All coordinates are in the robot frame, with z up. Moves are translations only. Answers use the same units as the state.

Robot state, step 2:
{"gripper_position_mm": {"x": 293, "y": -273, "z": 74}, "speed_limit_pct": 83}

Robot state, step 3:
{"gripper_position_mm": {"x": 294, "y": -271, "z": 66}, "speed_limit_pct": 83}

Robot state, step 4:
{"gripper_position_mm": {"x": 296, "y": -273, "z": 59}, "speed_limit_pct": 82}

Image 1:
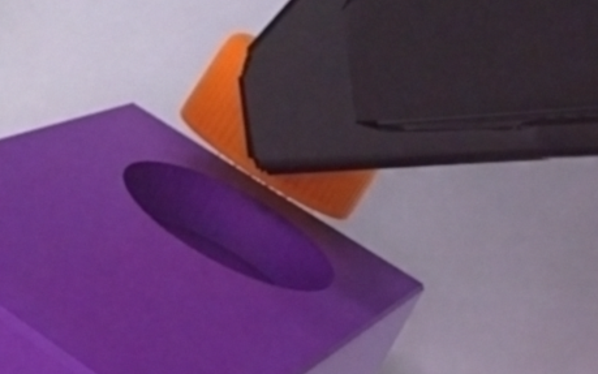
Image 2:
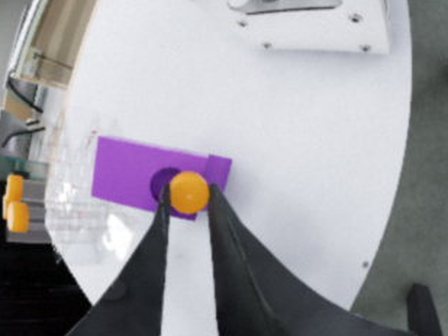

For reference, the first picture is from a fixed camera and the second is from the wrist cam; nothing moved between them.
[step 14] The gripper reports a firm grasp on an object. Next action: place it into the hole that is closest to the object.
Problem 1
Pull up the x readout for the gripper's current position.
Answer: 296
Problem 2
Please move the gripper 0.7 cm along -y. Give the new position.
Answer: {"x": 296, "y": -280, "z": 59}
